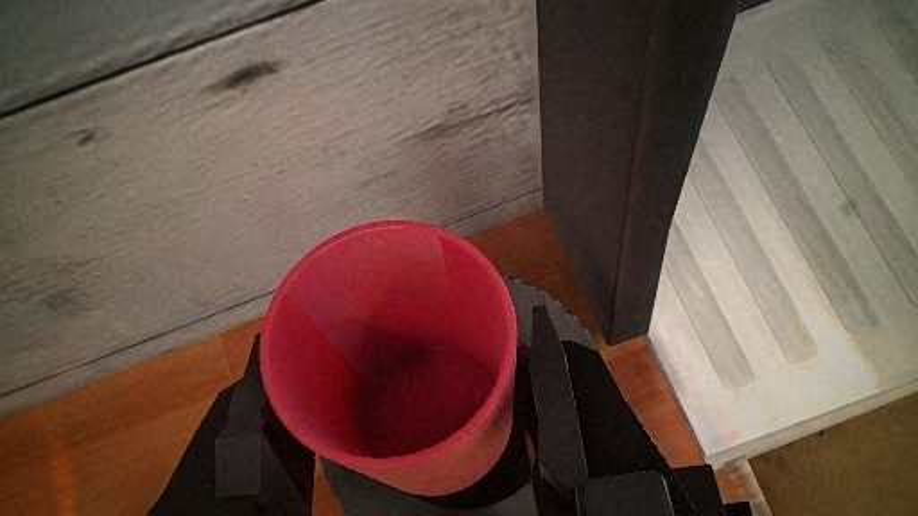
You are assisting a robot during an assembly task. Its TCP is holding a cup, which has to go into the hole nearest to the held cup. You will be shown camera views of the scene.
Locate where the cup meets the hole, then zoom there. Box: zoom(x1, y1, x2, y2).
zoom(260, 76, 700, 516)
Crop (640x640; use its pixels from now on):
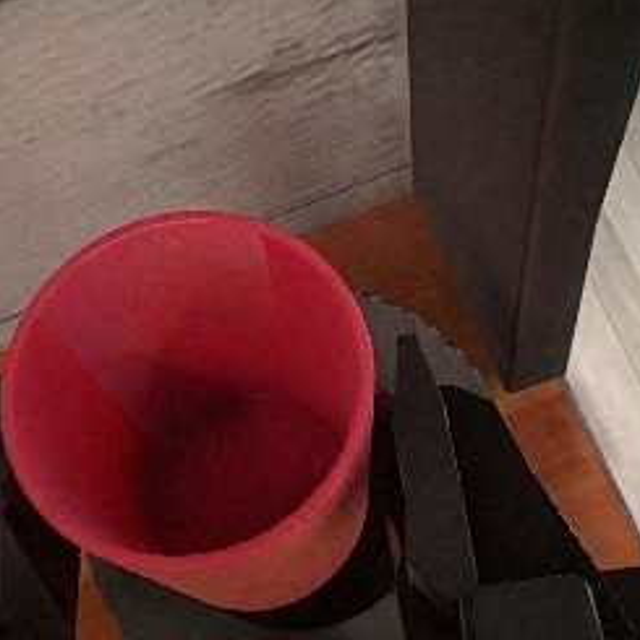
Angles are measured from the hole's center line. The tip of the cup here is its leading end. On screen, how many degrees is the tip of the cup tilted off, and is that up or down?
3°, down
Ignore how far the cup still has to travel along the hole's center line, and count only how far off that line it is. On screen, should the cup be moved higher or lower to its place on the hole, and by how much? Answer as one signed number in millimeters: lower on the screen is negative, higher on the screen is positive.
+1.5 mm
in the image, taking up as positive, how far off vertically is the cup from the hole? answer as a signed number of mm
-1.5 mm
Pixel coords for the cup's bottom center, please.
(253, 494)
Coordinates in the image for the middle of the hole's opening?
(296, 489)
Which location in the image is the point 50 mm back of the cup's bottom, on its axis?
(191, 392)
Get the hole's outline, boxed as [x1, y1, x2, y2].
[162, 358, 433, 630]
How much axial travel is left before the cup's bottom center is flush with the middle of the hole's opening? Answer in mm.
Hard to tell when looking along the axis: probably 0 to 20 mm. A side view would help.
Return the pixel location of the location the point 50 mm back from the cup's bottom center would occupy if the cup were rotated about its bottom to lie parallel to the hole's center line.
(194, 415)
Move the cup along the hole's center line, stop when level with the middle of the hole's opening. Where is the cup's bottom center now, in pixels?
(257, 500)
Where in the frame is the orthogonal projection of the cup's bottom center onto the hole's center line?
(293, 483)
